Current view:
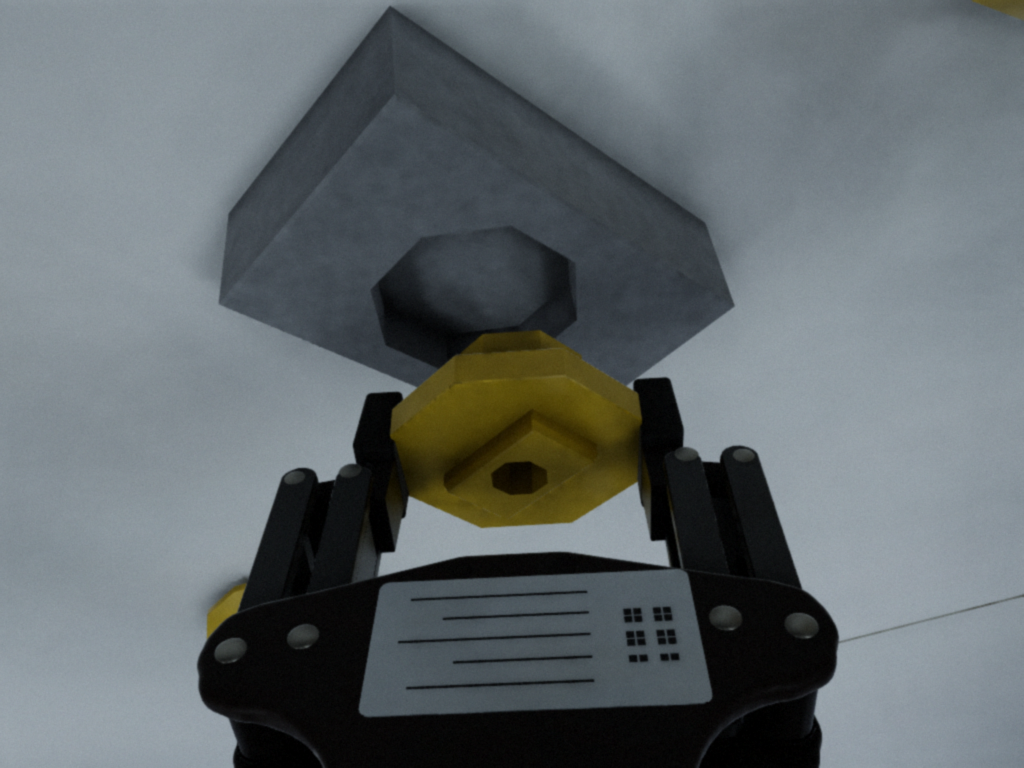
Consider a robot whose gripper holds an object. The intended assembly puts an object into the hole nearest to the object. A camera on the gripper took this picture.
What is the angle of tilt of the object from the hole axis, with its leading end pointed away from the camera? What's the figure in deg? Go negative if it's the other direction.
3
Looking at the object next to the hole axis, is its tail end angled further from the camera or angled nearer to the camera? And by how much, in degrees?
nearer, 3 deg
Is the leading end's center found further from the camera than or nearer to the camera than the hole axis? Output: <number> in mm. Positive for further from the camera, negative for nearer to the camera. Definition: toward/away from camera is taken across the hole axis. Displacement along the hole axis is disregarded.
-2.3
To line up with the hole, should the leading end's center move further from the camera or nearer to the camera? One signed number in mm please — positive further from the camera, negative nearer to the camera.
2.3
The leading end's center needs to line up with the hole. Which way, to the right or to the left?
left
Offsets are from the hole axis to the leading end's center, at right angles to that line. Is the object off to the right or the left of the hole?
It's off to the right.
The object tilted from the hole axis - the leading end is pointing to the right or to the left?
right
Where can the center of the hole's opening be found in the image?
(477, 305)
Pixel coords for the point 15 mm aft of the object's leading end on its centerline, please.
(518, 432)
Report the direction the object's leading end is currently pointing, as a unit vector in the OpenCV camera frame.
[-0.02, -0.75, 0.66]
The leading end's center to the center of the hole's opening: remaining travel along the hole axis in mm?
24.4 mm
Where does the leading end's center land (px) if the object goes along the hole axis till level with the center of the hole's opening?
(504, 294)
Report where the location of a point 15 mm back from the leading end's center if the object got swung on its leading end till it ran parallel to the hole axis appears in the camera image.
(524, 434)
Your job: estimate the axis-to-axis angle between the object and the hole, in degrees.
6 deg
